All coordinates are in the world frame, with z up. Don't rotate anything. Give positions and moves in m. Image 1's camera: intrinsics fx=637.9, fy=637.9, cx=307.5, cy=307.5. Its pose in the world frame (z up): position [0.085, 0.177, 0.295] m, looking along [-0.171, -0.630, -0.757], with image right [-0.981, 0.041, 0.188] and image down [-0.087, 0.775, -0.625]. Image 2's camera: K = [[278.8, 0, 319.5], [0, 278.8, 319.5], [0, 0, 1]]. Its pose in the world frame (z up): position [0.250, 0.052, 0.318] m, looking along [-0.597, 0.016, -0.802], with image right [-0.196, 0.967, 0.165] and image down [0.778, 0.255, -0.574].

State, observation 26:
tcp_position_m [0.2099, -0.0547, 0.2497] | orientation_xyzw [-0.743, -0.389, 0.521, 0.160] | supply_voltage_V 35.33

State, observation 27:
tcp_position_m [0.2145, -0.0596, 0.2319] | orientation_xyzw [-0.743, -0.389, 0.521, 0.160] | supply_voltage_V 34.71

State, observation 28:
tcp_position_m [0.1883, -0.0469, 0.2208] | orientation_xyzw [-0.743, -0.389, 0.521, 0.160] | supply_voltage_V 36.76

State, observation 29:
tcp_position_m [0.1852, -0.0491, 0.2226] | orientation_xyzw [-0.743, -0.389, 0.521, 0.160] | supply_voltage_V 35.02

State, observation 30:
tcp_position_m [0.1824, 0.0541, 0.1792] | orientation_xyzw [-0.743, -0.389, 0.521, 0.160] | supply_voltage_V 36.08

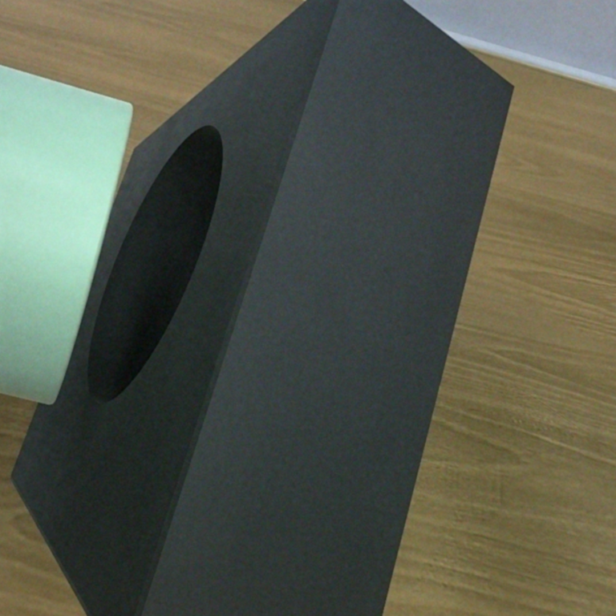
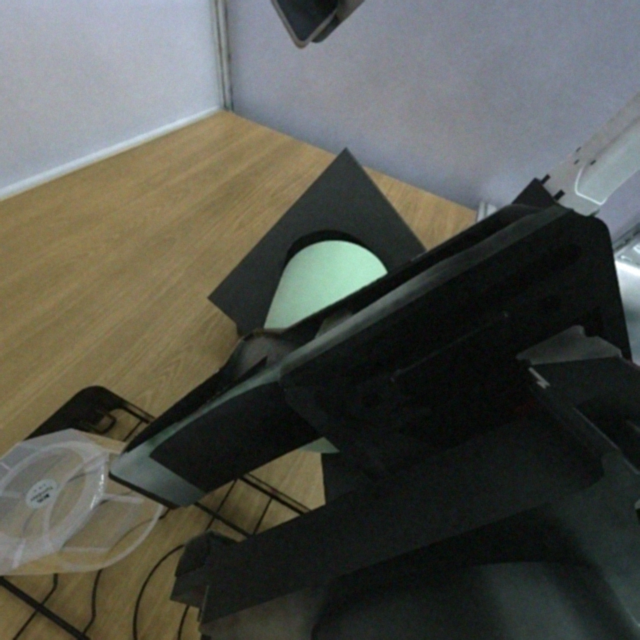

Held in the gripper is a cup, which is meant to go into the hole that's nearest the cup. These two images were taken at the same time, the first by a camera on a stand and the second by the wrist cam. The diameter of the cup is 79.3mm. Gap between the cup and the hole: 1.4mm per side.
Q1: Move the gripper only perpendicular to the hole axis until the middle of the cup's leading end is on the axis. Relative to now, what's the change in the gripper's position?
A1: [0.0004, -0.0064, -0.0009]
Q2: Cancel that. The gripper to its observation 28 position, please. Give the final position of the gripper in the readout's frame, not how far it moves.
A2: [0.1883, -0.0469, 0.2208]
